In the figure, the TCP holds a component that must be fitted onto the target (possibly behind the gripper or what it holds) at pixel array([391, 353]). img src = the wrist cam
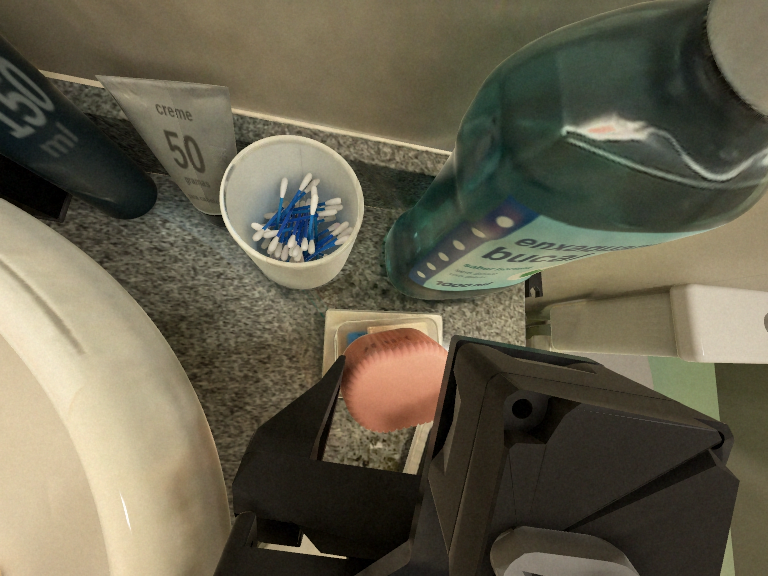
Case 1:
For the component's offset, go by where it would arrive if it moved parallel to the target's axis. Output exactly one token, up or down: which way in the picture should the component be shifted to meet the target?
up

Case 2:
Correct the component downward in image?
No

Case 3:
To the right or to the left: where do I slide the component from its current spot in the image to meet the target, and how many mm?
To the right, 6.8 mm

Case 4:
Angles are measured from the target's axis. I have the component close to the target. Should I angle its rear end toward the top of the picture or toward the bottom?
Top

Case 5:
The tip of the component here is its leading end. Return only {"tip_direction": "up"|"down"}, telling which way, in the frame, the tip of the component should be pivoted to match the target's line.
{"tip_direction": "down"}
